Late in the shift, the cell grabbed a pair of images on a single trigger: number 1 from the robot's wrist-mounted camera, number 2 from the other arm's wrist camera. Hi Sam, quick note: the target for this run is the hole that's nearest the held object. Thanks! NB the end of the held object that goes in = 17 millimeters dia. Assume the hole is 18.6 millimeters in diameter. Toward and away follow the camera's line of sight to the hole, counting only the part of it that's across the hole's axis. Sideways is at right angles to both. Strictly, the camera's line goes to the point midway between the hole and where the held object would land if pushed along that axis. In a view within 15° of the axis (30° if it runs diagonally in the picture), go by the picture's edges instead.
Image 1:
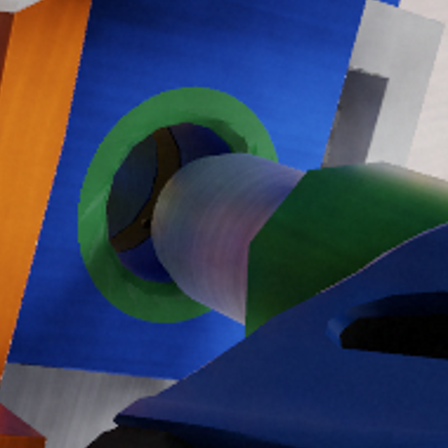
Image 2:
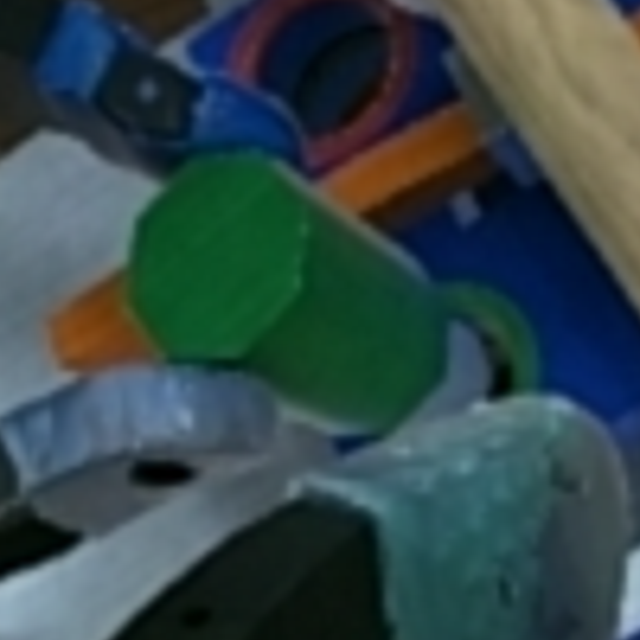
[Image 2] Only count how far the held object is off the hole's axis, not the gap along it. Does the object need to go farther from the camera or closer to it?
Farther from the camera, by 0.9 mm.

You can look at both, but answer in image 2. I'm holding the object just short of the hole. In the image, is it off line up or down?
down

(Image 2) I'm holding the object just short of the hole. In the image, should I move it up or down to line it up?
up
